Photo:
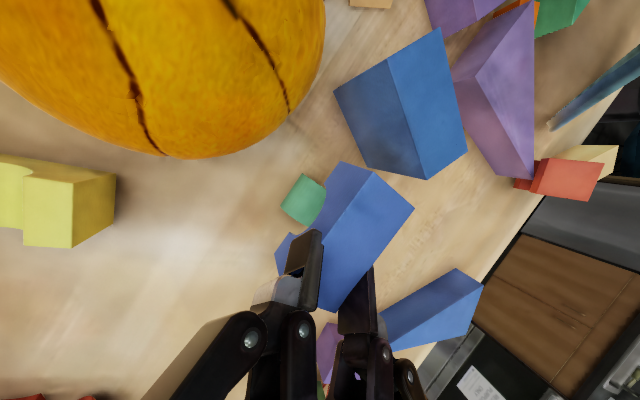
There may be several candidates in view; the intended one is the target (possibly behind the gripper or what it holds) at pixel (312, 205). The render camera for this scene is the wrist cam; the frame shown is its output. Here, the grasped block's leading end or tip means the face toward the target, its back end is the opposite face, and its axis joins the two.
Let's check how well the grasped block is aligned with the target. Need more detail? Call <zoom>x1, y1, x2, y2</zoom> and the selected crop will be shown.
<zoom>210, 90, 410, 290</zoom>
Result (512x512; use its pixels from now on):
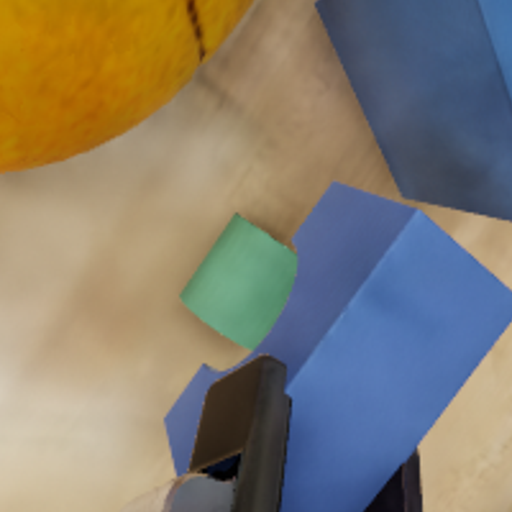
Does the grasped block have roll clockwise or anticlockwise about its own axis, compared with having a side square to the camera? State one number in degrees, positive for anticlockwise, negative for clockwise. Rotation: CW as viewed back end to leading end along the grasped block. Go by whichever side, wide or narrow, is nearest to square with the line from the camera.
14.6
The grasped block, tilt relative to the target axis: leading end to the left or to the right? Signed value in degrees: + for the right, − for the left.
-1.1
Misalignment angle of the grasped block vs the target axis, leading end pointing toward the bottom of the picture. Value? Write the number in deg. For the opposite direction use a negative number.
-3.3
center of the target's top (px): (262, 296)
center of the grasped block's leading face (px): (298, 333)
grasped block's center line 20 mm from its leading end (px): (329, 368)
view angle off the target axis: 23.5 degrees
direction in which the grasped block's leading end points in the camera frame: [-0.33, -0.31, 0.89]
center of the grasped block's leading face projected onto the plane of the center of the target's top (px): (262, 297)
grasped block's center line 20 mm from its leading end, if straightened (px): (327, 364)
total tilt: 3.5 degrees
